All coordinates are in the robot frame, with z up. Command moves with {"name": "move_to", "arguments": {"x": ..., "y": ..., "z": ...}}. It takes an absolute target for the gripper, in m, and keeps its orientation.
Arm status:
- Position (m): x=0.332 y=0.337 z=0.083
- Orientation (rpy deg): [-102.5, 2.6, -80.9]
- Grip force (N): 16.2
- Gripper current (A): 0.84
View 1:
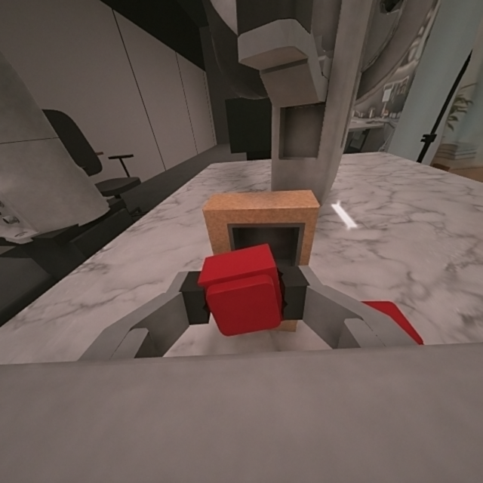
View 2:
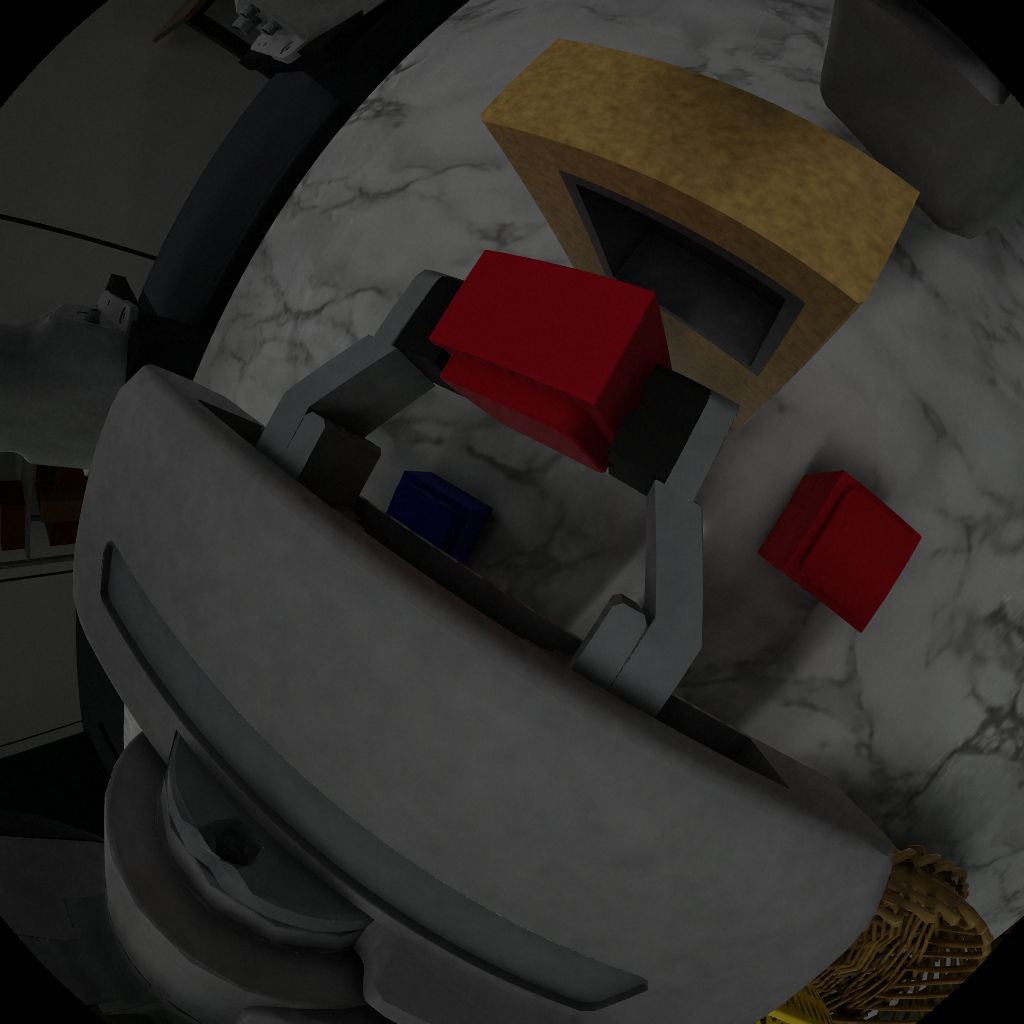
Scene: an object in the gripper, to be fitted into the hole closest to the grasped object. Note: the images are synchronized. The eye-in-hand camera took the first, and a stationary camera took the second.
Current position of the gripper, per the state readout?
x=0.332 y=0.337 z=0.083
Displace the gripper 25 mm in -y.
{"name": "move_to", "arguments": {"x": 0.332, "y": 0.312, "z": 0.083}}
